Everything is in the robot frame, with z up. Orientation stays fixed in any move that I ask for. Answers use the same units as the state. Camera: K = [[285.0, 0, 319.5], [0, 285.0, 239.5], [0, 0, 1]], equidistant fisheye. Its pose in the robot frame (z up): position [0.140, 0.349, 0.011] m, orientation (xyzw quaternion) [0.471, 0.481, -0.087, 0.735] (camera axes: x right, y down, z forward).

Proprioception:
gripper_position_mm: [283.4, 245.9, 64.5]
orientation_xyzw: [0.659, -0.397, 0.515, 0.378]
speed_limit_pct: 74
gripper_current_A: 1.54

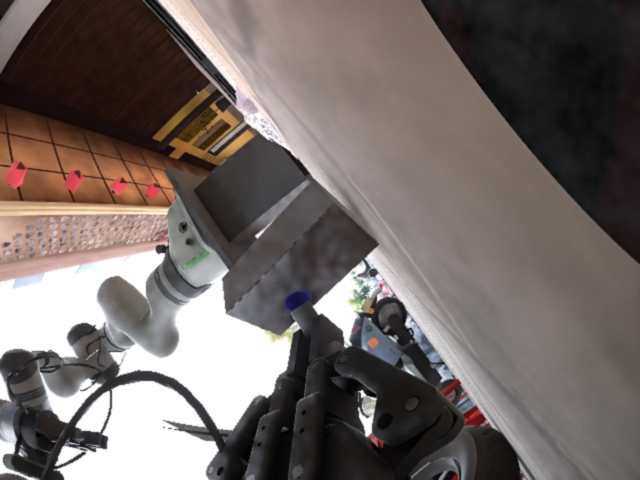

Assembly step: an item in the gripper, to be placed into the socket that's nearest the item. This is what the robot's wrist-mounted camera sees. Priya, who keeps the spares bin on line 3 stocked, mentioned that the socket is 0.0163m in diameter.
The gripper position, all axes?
[283.4, 245.9, 64.5]

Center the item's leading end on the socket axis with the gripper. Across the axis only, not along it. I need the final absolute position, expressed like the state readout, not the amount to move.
[282.0, 245.9, 63.7]

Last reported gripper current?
1.54 A
